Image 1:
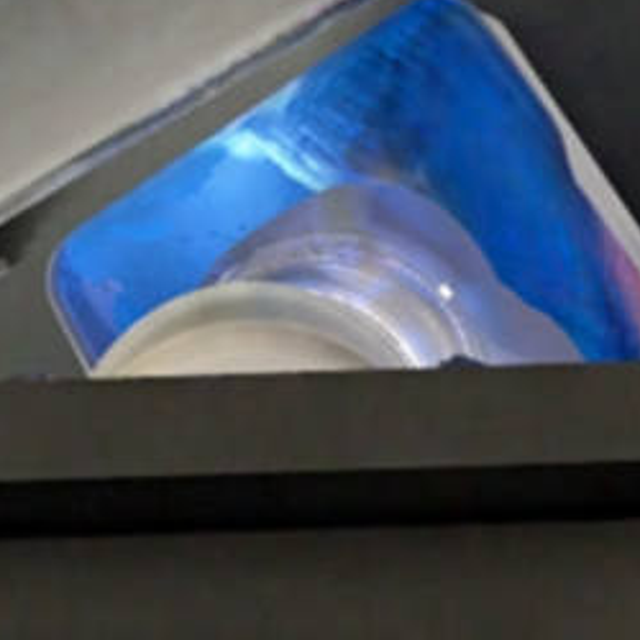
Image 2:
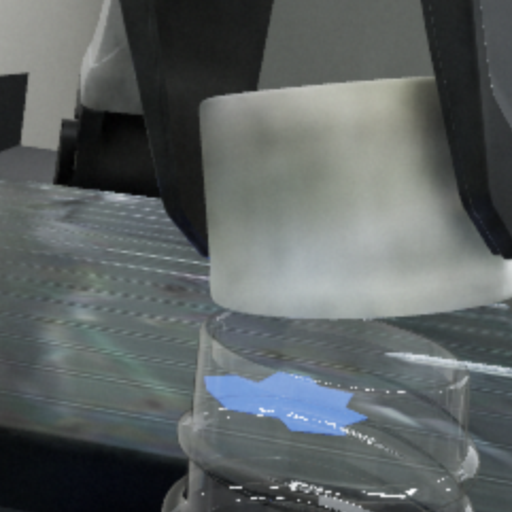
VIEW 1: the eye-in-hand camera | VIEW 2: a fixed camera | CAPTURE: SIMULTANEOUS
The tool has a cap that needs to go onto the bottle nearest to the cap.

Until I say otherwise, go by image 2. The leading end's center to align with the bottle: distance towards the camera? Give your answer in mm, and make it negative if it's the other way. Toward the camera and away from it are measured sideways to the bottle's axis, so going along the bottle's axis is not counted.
+1
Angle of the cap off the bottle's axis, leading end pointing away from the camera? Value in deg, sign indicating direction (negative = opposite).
-3.3
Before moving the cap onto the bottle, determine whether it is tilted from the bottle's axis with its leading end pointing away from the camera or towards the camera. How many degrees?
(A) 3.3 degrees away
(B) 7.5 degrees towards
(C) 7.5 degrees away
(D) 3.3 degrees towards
D
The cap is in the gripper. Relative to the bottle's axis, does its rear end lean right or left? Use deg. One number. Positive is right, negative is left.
-11.4
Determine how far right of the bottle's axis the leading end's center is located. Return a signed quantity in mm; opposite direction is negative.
+4
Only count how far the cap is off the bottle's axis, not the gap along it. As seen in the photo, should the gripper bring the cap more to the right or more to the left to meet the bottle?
It should bring it more to the left.
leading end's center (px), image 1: (252, 492)
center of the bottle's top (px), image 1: (292, 446)
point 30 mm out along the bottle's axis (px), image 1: (235, 532)
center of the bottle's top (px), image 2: (331, 341)
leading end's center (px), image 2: (365, 289)
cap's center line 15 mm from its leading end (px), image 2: (346, 167)
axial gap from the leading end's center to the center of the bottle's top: 7 mm
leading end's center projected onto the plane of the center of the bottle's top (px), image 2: (363, 344)
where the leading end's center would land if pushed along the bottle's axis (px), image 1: (264, 475)
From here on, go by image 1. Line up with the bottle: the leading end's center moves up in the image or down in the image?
up
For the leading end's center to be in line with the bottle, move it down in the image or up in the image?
up
